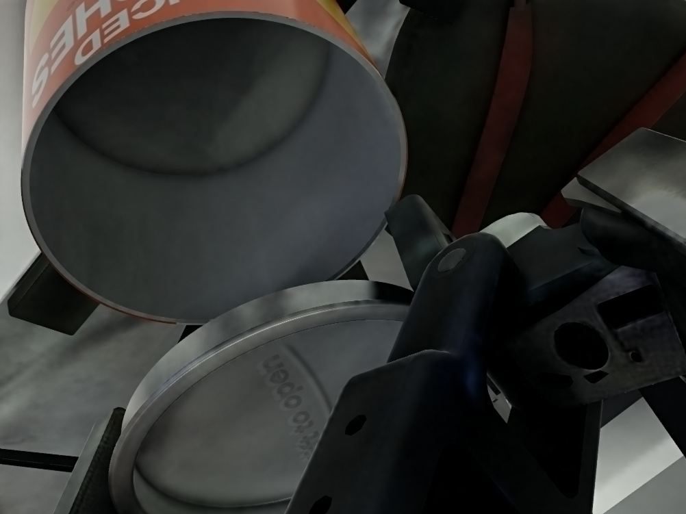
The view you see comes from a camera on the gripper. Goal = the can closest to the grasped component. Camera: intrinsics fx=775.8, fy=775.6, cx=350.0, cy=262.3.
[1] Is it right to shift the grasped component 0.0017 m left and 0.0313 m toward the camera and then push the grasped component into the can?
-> No. Tilt the grasped component's back end 4.2 degrees left, pivoting on its leading end. Then make that move, and guide it straight in.
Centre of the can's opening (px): (227, 190)
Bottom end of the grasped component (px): (297, 406)
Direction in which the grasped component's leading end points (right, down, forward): [-0.34, -0.66, 0.67]
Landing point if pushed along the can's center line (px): (270, 309)
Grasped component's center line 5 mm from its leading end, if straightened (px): (304, 429)
